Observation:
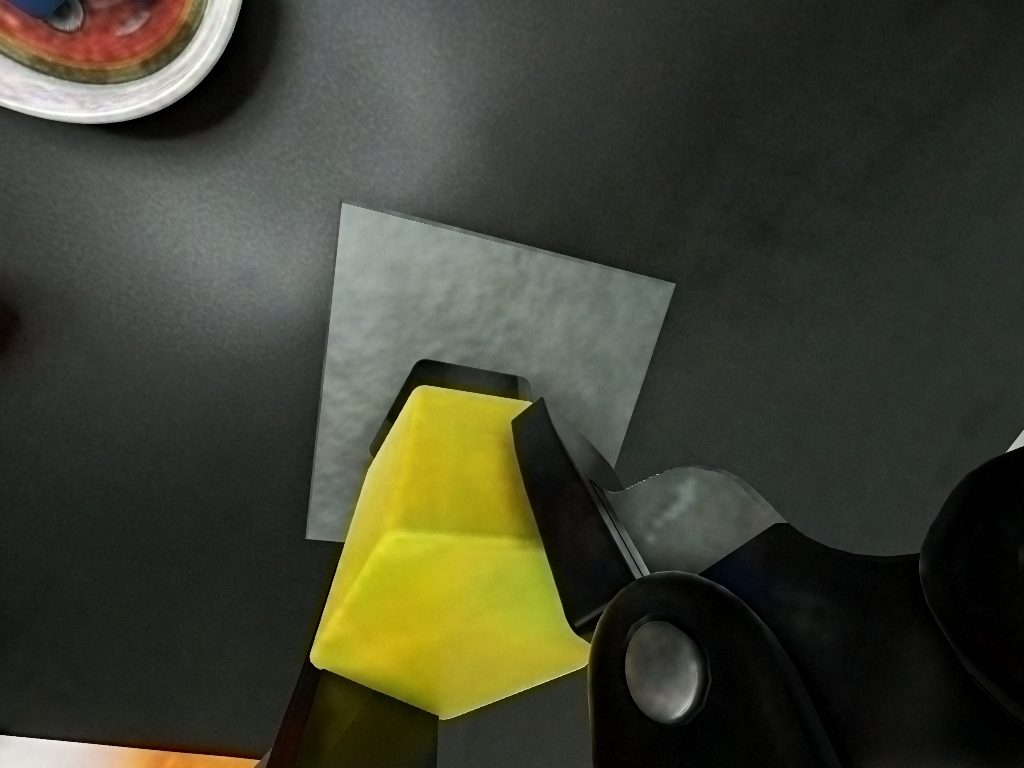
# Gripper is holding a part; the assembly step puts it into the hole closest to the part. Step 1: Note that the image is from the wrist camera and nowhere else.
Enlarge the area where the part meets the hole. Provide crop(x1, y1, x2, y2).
crop(310, 250, 770, 710)
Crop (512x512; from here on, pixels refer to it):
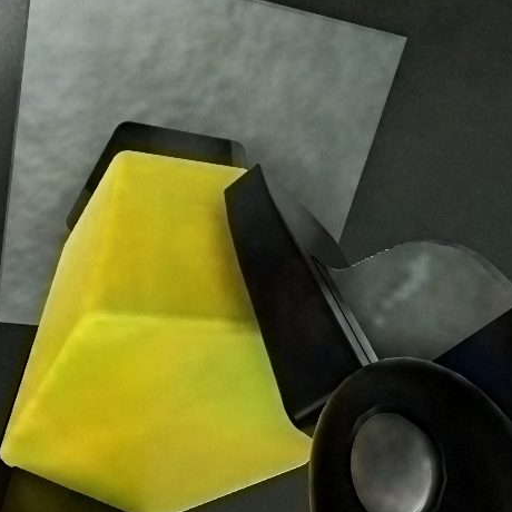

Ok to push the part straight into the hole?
No. Swing the part's rear end 8° to the near side, pivoting on its leading end. Then push it straight in.
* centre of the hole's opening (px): (167, 210)
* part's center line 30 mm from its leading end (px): (175, 361)
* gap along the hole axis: 12.2 mm
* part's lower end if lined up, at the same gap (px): (169, 236)
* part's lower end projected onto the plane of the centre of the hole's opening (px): (169, 208)
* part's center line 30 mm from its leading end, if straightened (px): (175, 340)
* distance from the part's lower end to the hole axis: 0.4 mm
